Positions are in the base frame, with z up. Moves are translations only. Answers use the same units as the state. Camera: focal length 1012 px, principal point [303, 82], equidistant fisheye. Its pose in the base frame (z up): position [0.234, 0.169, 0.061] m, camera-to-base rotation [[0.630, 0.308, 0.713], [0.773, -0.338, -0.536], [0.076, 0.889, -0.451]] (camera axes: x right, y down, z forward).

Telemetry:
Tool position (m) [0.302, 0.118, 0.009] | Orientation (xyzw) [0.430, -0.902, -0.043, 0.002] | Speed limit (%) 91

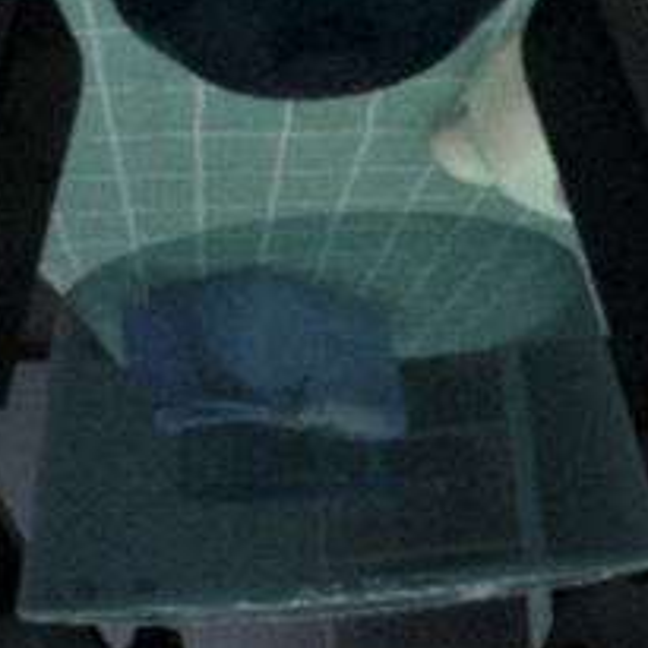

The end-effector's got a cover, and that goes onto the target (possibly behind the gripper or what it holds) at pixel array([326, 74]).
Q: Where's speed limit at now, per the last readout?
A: 91%
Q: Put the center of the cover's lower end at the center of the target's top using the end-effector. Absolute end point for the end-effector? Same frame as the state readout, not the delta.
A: [0.302, 0.121, -0.014]
